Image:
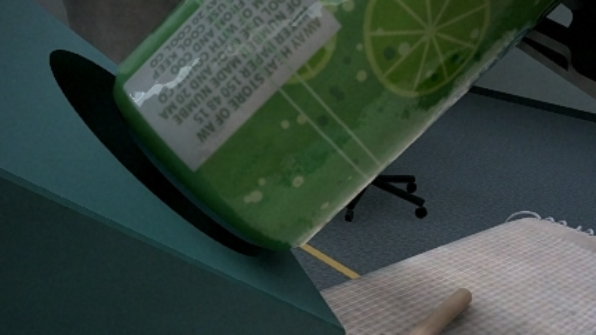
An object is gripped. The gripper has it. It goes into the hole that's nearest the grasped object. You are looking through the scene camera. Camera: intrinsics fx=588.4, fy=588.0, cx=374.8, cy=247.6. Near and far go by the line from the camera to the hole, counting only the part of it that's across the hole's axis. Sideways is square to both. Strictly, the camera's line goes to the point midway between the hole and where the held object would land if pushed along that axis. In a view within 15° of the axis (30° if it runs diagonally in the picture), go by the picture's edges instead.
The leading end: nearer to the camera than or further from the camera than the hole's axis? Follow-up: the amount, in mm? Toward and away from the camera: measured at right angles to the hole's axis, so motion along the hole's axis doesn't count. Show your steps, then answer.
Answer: Leading end at [200, 176], hole at [171, 156]
Gap along the axis ≈ 1.1 mm
Pushed straight in, it lands at [196, 179]
Its miss has a component of 1.5 px further from the camera
Scale that way ≈ 1.01 px/mm
Offset = 1.5 / 1.01 = 1.5 mm
Answer: further, 1.5 mm
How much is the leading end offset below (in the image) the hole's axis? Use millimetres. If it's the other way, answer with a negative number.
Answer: 7.5
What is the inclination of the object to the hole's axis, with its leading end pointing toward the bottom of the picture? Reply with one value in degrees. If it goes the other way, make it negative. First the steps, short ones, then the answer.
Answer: Leading end at [200, 176]
50 mm back along its center line: [356, 23]
If it were straight, that would be at [359, 26]
The difference has a component of 4.7 px toward the top of the picture
At about 4.64 px/mm, that's 4.7 / 4.64 = 1.0 mm
Its back end leans asin(1.0 / 50) = 1° that way, so its leading end points toward the bottom of the picture
Answer: 1
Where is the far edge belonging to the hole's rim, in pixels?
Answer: [192, 140]
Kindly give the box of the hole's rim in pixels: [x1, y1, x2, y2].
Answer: [49, 49, 266, 256]
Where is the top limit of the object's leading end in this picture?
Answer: [115, 95]
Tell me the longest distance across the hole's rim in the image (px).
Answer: 293 px
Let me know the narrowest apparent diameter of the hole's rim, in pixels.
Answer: 65 px
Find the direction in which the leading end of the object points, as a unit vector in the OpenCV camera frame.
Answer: [-0.73, 0.68, 0.10]
